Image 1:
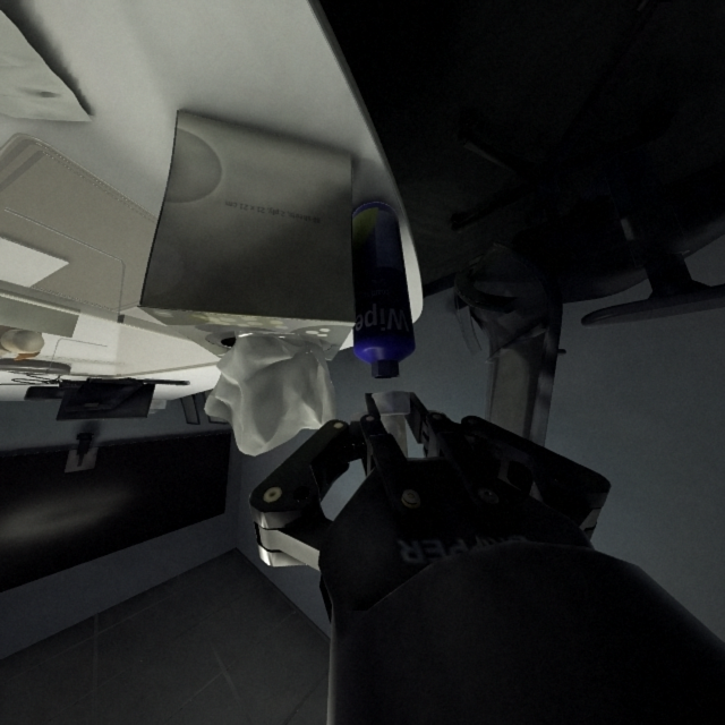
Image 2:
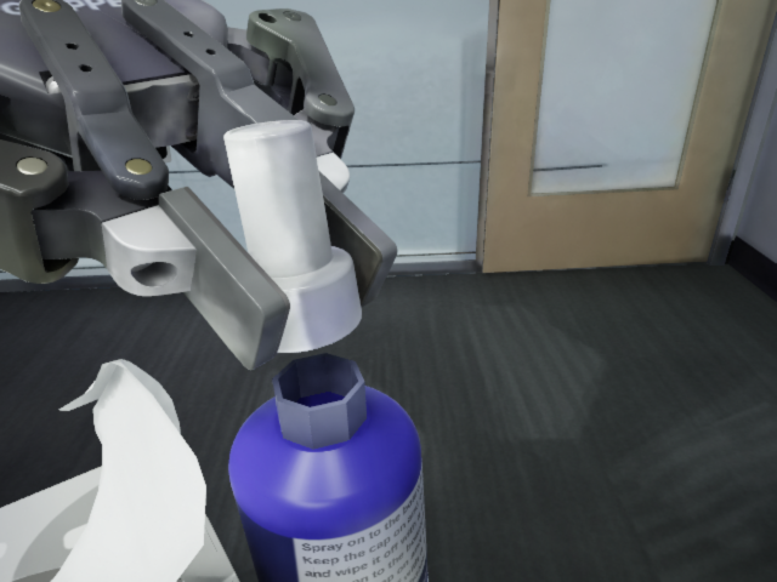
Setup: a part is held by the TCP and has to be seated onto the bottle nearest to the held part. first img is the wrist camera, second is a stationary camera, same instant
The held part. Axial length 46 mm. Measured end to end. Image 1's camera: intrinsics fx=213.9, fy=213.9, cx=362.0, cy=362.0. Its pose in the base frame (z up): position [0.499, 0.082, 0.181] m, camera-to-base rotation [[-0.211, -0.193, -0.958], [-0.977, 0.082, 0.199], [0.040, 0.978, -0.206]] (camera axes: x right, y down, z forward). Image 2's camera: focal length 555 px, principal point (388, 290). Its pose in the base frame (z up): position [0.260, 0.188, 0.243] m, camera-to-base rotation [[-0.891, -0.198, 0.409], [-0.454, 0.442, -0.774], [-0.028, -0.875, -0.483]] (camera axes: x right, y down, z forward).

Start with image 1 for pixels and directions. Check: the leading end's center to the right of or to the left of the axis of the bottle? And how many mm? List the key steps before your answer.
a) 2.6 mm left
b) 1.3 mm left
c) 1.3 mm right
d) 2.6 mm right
Leading end at (390, 394), bottle at (385, 376)
Gap along the axis ≈ 14.1 mm
Pushed straight on, it lands at (389, 375)
Its miss has a component of 3.3 px to the right
Scale that way ≈ 1.27 px/mm
Offset = 3.3 / 1.27 = 2.6 mm
Final answer: d

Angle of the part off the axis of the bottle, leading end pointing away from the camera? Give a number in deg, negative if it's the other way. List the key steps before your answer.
If it were straight, the part would be seen about 87° from end-on
It's seen about 82° from end-on
Its rear end leans 87 - 82 = 5° nearer to the camera, so its leading end points further from the camera
Final answer: +5

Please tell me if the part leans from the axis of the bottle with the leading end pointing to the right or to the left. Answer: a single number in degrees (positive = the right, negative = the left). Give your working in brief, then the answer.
Leading end at (390, 394)
20 mm back along its center line: (392, 421)
If it were straight, that would be at (392, 421)
The difference has a component of 0.3 px to the right
At about 1.36 px/mm, that's 0.3 / 1.36 = 0.2 mm
Its rear end leans asin(0.2 / 20) = 1° that way, so its leading end points to the left
Final answer: -1

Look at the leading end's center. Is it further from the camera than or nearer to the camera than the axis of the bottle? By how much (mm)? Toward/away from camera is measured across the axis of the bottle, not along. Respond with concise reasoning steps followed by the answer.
Image 1: leading end at (390, 394), bottle at (385, 376)
Image 2: leading end at (303, 321), bottle at (318, 380)
Let g be the gap along the axis, d the offset away from image 1's camera, and s the offset to the right in image 1
s ≈ 2.6 mm
In image 1 it looks 13.3 mm out along the axis: 0.99 g + 0.13 d = 13.3
In image 2 it looks -1.9 mm across the axis (right is positive): 0.74 d + 0.67 s = -1.9
Solving: g = 14.1 mm, d = -4.9 mm
Final answer: nearer, 4.9 mm
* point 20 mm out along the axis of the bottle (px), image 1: (387, 402)
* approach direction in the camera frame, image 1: [-0.04, -0.98, 0.21]
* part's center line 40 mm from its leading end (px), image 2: (273, 157)
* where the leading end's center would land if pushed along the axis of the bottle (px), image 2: (309, 368)
